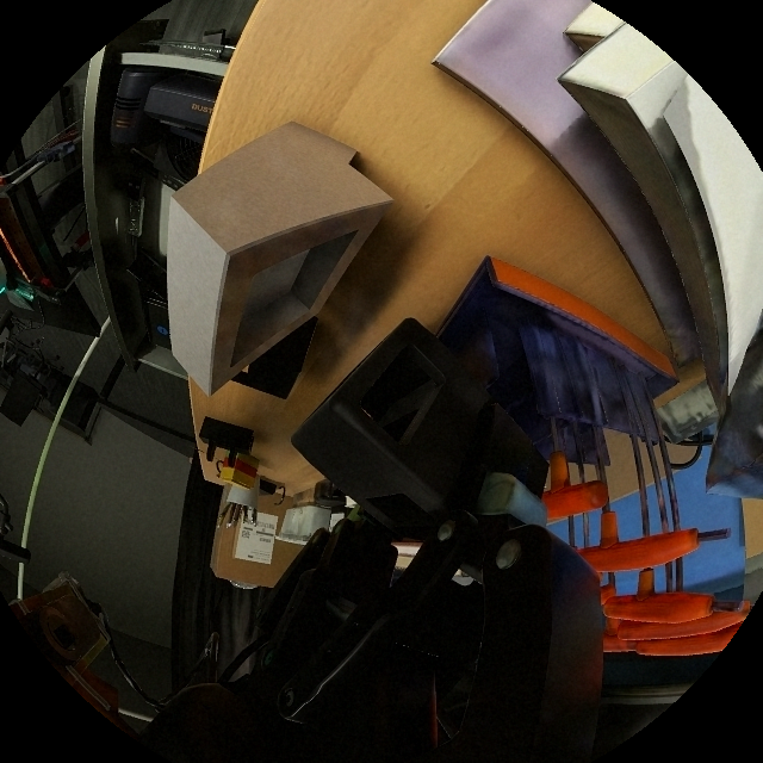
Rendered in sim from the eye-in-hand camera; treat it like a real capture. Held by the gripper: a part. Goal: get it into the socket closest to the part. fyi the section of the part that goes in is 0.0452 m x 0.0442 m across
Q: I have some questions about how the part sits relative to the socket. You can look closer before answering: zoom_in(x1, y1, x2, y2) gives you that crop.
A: zoom_in(110, 100, 570, 560)
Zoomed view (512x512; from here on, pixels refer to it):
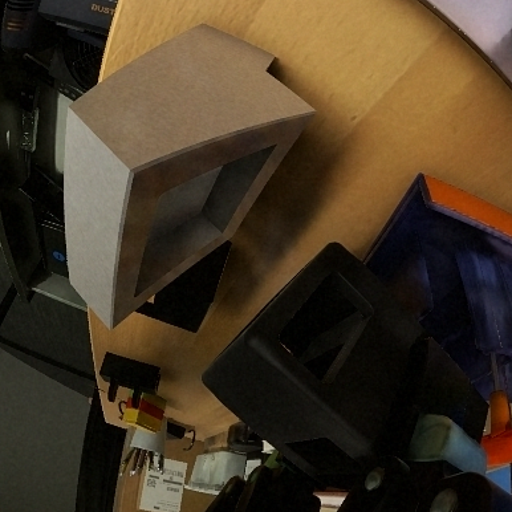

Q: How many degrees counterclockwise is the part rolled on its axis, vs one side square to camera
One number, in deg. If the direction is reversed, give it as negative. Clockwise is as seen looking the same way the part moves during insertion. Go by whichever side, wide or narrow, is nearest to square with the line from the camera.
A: -34

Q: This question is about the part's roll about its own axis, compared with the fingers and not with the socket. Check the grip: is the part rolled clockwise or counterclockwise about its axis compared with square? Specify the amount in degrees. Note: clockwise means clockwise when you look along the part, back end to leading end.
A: Counterclockwise, 1°

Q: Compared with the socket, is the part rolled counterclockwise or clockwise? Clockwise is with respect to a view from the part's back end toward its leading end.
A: Counterclockwise

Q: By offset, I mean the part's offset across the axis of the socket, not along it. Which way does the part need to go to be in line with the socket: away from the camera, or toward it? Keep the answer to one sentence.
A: It needs to go toward the camera.

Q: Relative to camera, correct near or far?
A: Near

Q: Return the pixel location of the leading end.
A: x=261, y=311

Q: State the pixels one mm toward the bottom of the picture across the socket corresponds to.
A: 3.4

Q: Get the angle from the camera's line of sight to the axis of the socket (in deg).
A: 72°

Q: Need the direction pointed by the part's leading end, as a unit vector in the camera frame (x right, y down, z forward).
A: [-0.71, -0.69, -0.11]

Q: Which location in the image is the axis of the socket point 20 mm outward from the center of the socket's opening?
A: x=247, y=266

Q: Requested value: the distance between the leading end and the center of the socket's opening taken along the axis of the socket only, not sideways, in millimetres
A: 32.0 mm

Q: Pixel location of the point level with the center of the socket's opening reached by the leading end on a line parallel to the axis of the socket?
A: x=187, y=238
